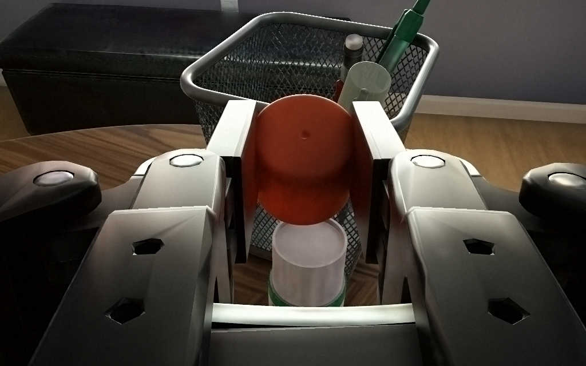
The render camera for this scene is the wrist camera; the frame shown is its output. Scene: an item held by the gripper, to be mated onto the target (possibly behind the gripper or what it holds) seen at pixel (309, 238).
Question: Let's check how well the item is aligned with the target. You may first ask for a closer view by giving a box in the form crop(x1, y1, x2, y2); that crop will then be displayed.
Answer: crop(100, 20, 440, 360)
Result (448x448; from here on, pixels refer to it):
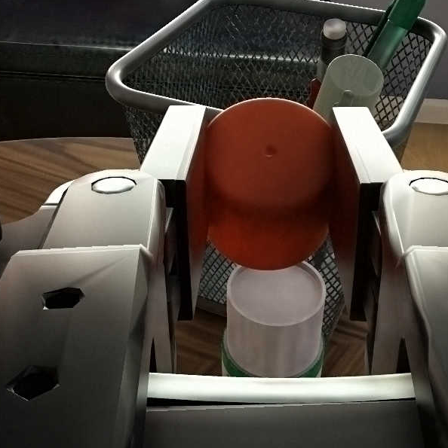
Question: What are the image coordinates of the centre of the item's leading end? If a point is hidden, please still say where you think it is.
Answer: (266, 212)
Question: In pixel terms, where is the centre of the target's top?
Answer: (276, 287)
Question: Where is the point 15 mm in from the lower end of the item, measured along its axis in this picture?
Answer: (268, 171)
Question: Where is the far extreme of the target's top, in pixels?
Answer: (277, 253)
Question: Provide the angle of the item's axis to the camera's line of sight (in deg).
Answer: 30°
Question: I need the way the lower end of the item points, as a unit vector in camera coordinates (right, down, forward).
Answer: [-0.01, 0.50, 0.87]
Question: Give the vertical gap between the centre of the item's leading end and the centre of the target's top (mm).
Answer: 25.8 mm
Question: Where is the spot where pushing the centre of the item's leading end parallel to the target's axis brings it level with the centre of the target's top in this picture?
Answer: (263, 298)
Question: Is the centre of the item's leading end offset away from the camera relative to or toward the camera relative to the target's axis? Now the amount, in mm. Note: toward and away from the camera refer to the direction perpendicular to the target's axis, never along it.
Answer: Toward, 3.8 mm
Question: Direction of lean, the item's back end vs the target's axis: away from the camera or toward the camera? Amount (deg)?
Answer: Toward, 20°
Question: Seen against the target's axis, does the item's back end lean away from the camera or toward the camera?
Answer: Toward
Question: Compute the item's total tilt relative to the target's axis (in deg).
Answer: 20°
